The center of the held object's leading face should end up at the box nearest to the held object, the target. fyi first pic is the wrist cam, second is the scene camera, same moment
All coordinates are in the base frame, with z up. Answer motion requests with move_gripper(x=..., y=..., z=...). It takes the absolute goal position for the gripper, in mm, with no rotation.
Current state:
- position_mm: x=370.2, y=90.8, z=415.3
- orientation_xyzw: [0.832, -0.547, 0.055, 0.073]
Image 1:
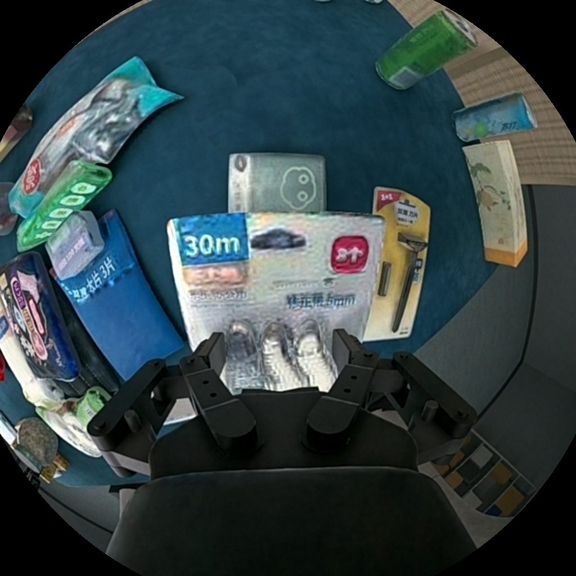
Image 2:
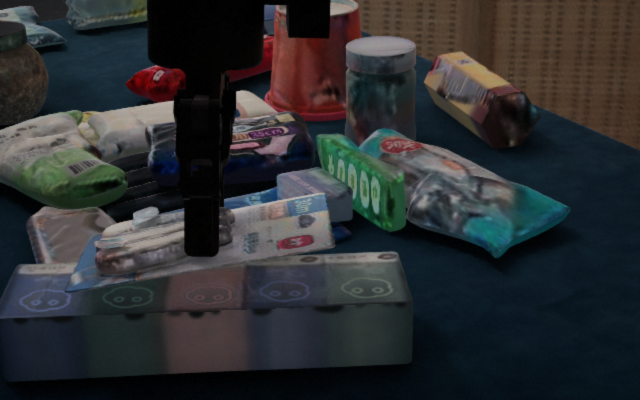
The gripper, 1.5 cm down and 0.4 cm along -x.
move_gripper(x=366.2, y=90.8, z=400.3)
